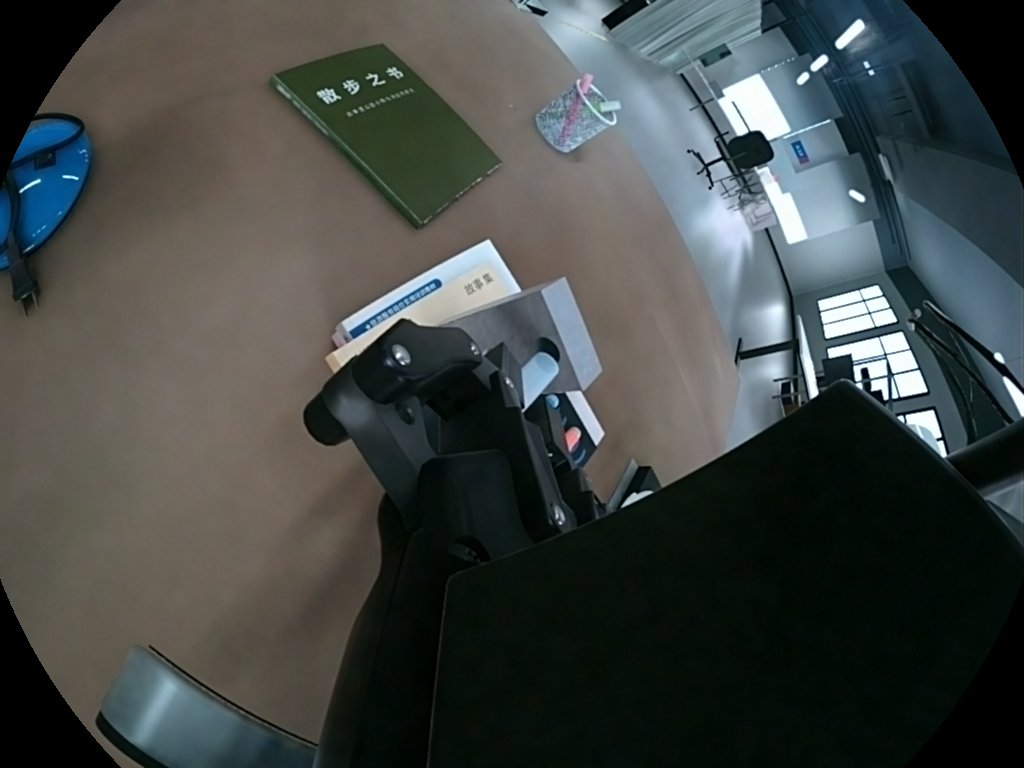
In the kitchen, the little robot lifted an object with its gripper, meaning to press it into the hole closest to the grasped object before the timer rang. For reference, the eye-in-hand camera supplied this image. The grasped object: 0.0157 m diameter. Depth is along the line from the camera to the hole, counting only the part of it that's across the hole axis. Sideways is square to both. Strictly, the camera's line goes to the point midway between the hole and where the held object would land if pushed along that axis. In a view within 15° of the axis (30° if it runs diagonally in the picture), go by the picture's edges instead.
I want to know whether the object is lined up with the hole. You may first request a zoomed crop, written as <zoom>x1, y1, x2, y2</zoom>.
<zoom>490, 320, 590, 420</zoom>
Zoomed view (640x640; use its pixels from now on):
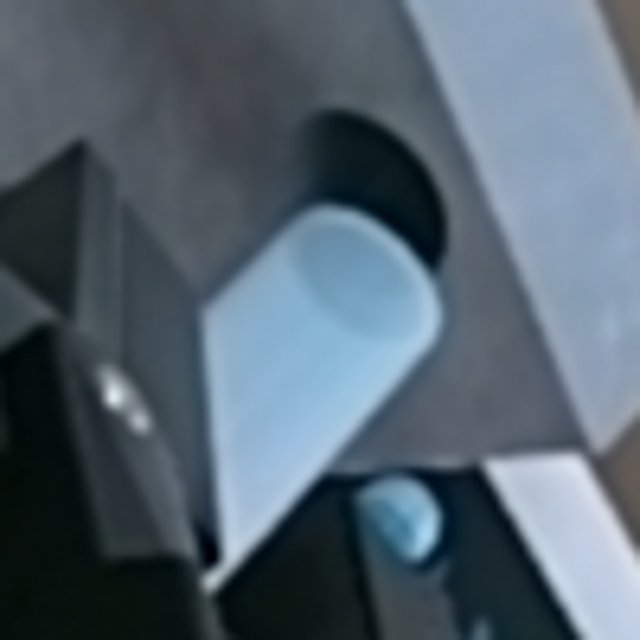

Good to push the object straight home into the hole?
No. Tilt the object's tail end 5.2 degrees toward the top of the picture and 8.3 degrees to the near side, pivoting on its leading end. Move the object 0.0052 m toward the top of the picture and 0.0037 m to the near side. Then push it straight in.

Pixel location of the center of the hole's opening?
(358, 204)

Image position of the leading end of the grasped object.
(361, 282)

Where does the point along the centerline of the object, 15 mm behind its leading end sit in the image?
(258, 393)

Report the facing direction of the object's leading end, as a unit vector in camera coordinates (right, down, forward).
[0.61, -0.62, 0.50]

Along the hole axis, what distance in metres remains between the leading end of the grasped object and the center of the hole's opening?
0.0020 m

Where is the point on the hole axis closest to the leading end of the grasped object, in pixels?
(345, 214)

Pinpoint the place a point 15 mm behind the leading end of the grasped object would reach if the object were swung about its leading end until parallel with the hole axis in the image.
(259, 370)

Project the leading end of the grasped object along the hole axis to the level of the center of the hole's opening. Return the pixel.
(374, 271)
